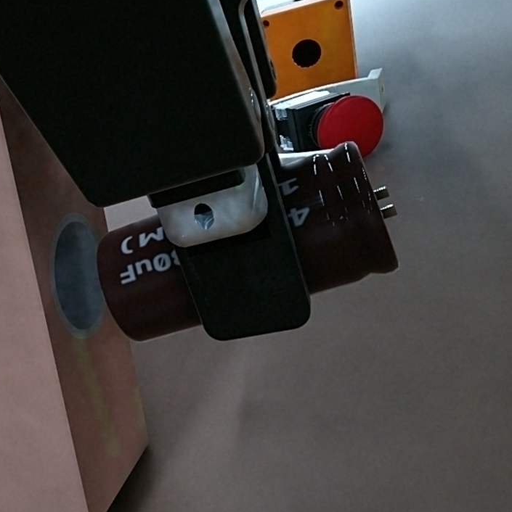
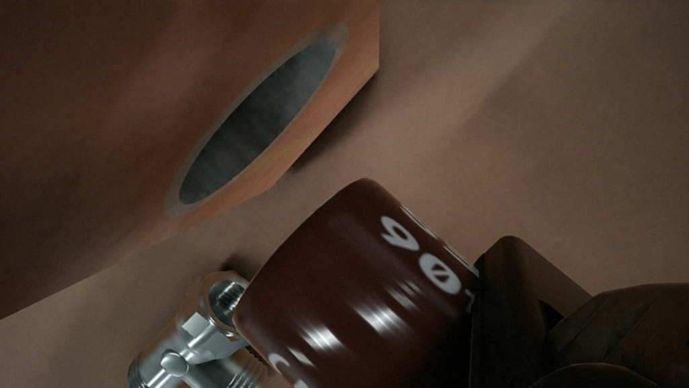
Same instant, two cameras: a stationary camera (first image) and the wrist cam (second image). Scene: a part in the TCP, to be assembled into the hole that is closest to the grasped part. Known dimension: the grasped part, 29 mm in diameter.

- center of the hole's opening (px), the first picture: [81, 275]
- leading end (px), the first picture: [123, 287]
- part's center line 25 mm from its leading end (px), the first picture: [218, 256]
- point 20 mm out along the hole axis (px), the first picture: [149, 269]
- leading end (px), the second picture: [303, 247]
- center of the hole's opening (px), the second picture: [262, 125]
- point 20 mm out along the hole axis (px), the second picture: [366, 223]
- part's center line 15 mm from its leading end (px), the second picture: [379, 319]
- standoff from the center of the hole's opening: 16 mm
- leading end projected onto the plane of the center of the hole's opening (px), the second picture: [223, 173]
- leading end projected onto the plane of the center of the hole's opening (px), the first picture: [67, 292]

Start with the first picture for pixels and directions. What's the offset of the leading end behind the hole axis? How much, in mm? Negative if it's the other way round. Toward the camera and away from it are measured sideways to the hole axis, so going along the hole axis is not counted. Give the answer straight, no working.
-9

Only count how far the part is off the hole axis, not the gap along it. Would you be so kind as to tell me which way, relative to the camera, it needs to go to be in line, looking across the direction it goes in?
Away from the camera

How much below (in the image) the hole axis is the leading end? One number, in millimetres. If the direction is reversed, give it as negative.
4

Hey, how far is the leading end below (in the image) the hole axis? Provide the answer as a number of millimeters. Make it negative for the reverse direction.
4

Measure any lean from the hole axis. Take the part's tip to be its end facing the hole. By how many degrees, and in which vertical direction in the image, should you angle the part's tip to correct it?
13° up

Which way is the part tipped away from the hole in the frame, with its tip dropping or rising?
dropping

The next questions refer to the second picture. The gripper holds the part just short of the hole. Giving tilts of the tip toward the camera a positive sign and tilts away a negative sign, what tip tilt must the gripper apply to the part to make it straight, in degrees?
+13°
